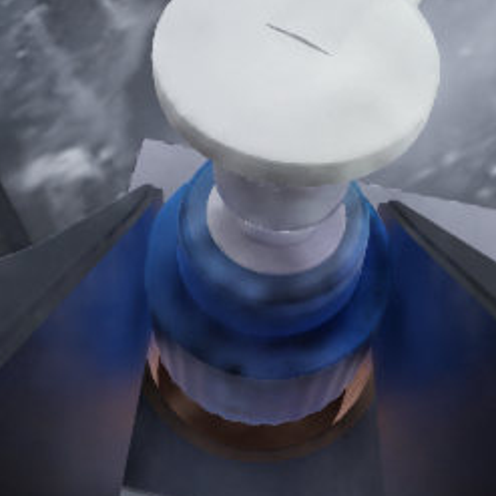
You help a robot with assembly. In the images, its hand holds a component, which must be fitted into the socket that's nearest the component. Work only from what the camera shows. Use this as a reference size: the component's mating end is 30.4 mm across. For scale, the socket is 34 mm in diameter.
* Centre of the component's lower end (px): (262, 324)
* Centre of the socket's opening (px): (261, 335)
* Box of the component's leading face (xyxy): [154, 231, 369, 426]
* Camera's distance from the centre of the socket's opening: 11.4 cm
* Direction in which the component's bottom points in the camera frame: [-0.04, 0.57, 0.82]
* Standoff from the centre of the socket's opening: 4.7 mm
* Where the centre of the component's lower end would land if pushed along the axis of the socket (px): (260, 333)
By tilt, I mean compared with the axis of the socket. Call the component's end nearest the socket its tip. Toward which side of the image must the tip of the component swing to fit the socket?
Left
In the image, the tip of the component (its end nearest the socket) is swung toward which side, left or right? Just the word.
right
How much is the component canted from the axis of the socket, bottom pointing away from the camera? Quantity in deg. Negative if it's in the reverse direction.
-6
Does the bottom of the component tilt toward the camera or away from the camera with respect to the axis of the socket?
Toward
